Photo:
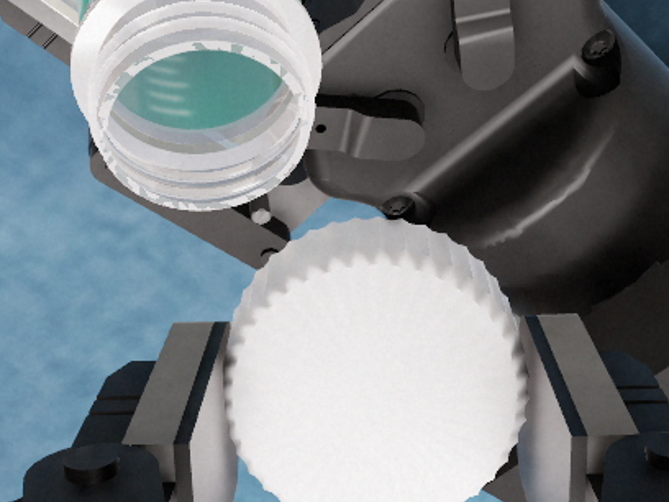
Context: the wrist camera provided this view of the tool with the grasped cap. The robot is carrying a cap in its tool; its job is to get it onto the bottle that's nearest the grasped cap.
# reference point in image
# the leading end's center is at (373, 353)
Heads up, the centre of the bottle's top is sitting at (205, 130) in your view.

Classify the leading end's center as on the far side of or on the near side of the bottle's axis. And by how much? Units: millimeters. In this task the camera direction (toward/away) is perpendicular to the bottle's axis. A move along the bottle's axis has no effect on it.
10.1 mm to the far side
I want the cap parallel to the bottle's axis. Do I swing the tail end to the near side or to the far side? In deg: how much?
26° to the far side
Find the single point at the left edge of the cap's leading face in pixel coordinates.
(230, 373)
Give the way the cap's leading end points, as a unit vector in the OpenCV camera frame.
[-0.01, -0.32, 0.95]
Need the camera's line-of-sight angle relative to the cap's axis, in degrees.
23
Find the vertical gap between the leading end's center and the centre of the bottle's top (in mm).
38.1
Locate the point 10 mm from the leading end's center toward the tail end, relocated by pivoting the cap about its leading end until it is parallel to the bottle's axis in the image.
(386, 413)
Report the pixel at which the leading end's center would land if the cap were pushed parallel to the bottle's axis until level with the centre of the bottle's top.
(330, 164)
